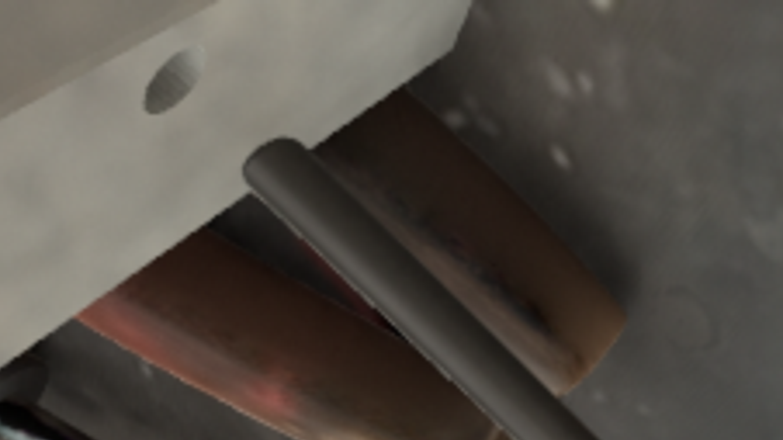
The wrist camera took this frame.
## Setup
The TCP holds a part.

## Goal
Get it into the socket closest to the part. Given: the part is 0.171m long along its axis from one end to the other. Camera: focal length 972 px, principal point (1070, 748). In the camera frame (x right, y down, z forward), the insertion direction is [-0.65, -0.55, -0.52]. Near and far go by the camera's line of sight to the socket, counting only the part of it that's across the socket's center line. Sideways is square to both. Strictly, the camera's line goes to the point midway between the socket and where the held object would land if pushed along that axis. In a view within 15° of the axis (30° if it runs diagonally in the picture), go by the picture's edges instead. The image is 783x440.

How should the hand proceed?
Tilt the part's rear end 8.4 degrees up in the image and 6.1 degrees farther from the camera, pivoting on its leading end. Shift the part 4.0 mm farther from the camera. Then guide it straight in.
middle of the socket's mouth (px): (175, 80)
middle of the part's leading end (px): (266, 155)
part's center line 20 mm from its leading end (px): (495, 385)
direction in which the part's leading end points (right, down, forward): [-0.59, -0.69, -0.42]
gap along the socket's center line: 7.2 mm
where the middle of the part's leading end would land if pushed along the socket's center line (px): (154, 65)
